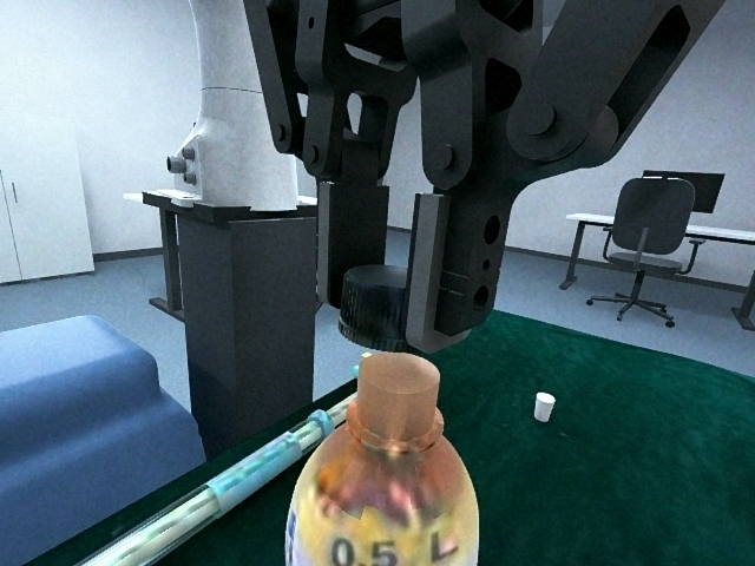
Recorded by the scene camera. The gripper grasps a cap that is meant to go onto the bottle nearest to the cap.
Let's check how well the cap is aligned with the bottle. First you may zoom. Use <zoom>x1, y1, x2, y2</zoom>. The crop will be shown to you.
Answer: <zoom>270, 230, 480, 440</zoom>
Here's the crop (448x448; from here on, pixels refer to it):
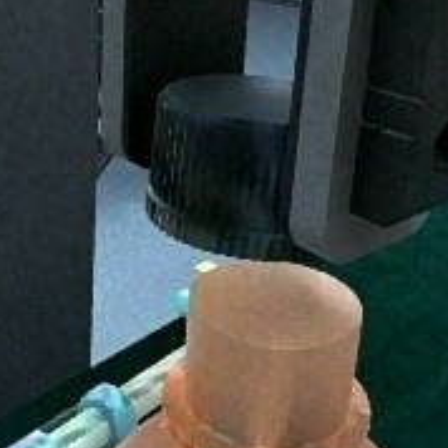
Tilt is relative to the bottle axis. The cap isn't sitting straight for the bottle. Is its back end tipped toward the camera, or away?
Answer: Away
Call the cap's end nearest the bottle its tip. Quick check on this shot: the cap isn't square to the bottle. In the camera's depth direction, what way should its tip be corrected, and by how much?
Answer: Away from the camera, 2°
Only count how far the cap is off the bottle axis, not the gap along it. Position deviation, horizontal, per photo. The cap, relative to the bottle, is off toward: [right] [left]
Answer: Left
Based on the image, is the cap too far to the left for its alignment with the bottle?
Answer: Yes
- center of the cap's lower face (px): (253, 214)
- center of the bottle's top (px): (275, 299)
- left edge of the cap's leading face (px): (146, 201)
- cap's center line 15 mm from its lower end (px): (265, 111)
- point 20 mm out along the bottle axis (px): (288, 167)
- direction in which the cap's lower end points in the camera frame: [-0.10, 0.96, 0.25]
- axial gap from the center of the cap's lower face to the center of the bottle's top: 12 mm
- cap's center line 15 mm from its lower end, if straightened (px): (262, 111)
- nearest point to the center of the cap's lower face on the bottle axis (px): (283, 221)
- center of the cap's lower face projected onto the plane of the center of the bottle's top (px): (245, 292)
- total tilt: 2 degrees
